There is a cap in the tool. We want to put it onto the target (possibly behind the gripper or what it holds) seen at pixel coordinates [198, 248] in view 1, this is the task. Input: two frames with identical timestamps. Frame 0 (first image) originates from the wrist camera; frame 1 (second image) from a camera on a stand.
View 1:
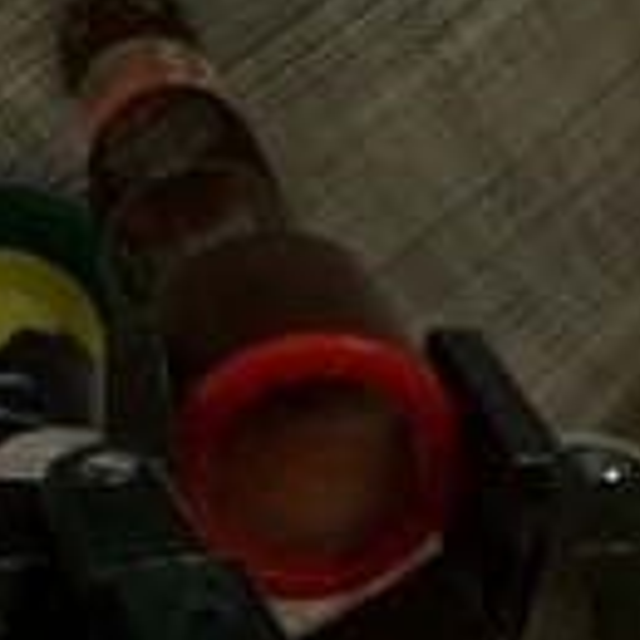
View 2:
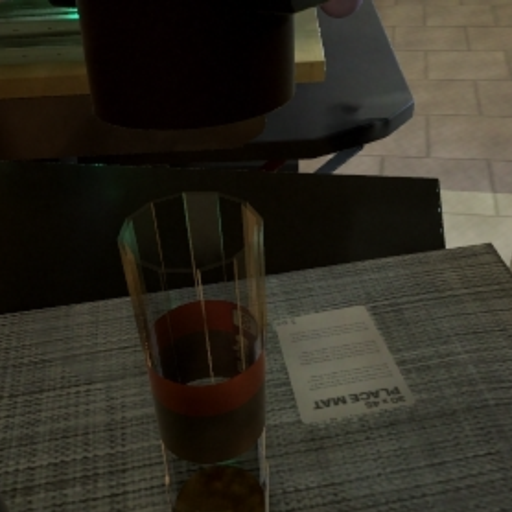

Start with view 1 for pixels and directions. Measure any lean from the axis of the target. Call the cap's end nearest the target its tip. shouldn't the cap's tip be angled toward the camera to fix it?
yes

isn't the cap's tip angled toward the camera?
no

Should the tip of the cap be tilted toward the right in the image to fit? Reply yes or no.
no

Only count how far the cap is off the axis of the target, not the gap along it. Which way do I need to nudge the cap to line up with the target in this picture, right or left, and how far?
Left, 5 mm

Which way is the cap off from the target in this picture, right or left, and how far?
Right, 5 mm

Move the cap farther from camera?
No

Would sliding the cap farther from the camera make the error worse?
Yes

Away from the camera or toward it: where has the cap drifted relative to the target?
Away from it
